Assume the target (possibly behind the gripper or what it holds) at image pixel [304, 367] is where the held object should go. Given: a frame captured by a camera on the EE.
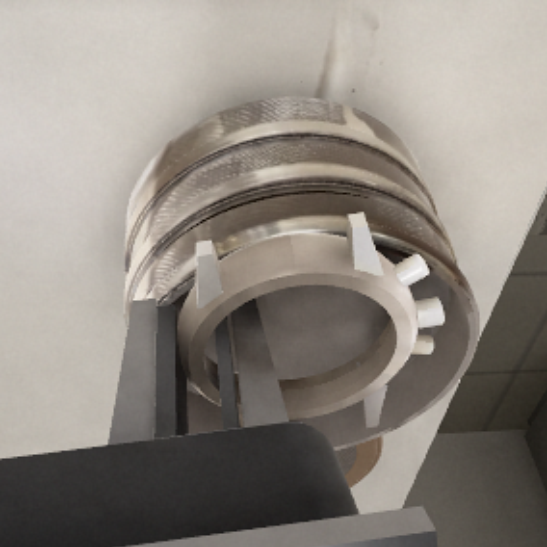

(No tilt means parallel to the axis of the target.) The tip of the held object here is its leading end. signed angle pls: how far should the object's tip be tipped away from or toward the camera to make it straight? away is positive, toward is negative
-2°
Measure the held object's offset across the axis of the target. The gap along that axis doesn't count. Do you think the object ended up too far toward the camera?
Yes
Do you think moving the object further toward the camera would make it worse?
Yes
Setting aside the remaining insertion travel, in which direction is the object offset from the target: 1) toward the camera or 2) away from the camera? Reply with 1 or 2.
1
